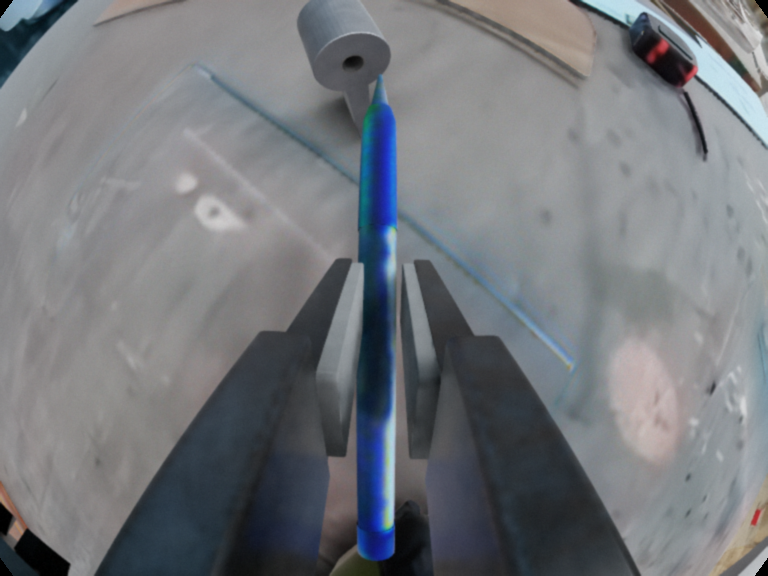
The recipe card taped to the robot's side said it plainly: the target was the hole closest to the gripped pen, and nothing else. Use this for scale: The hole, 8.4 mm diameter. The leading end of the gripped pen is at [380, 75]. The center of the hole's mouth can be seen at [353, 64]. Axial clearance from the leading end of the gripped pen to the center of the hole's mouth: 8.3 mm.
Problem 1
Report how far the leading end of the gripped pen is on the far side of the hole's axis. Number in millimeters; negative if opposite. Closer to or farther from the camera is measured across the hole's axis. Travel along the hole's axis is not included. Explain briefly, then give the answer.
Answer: Leading end at [380, 75], hole at [353, 64]
Gap along the axis ≈ 8.3 mm
Pushed straight in, it lands at [373, 62]
Its miss has a component of 7.0 px away from the camera
Scale that way ≈ 1.79 px/mm
Offset = 7.0 / 1.79 = 3.9 mm
=> +3.9
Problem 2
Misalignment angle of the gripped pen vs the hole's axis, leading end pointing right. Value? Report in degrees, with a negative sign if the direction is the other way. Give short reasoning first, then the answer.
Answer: Leading end at [380, 75]
50 mm back along its center line: [378, 191]
If it were straight, that would be at [432, 184]
The difference has a component of 51.9 px left
At about 3.29 px/mm, that's 51.9 / 3.29 = 15.8 mm
Its rear end leans asin(15.8 / 50) = 18° that way, so its leading end points right
=> +18
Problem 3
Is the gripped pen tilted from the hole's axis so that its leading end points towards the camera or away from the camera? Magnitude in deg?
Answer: 5° away
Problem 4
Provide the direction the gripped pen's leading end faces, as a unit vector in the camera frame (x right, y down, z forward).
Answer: [0.01, -0.99, 0.15]
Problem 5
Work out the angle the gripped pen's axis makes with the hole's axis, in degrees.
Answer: 19
